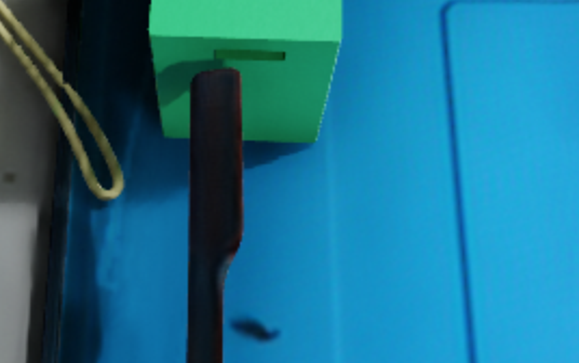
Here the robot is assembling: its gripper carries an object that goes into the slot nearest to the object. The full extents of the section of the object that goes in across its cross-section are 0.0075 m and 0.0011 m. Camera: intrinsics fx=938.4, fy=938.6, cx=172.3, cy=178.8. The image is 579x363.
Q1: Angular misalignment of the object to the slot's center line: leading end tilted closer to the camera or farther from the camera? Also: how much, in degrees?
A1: closer, 8°
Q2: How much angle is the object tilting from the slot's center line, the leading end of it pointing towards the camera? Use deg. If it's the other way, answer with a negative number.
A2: +8
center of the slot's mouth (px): (249, 54)
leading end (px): (217, 67)
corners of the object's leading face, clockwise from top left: (194, 65), (241, 67), (241, 70), (193, 67)
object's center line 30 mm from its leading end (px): (205, 306)
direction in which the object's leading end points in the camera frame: [0.06, -0.97, 0.22]
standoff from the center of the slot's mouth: 2.3 mm
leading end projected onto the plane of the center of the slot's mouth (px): (218, 51)
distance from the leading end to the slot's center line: 3.9 mm
